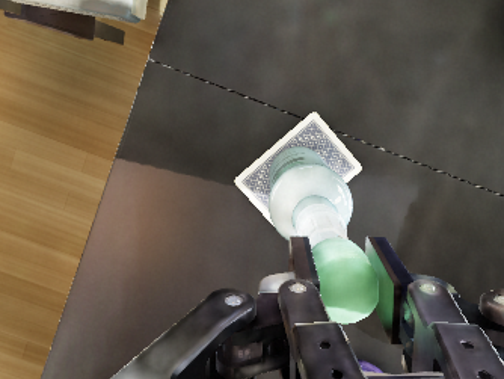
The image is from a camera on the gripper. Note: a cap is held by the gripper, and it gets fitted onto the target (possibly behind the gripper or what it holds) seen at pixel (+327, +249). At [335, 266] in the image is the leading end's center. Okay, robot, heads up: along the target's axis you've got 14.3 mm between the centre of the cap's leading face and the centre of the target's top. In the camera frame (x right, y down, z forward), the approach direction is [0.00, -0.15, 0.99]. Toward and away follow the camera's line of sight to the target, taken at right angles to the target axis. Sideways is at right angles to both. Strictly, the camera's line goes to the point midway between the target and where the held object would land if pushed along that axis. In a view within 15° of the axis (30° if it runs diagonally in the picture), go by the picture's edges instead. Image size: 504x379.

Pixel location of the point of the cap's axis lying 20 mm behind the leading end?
[344, 288]
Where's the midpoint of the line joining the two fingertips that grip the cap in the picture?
[335, 259]
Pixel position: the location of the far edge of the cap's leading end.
[345, 294]
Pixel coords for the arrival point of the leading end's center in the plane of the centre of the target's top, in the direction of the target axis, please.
[329, 252]
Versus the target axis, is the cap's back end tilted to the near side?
Yes
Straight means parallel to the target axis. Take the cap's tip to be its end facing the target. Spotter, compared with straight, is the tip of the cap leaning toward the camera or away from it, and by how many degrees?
Away from the camera, 2.8°
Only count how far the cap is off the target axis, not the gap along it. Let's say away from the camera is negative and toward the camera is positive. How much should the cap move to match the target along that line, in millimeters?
+2.0 mm
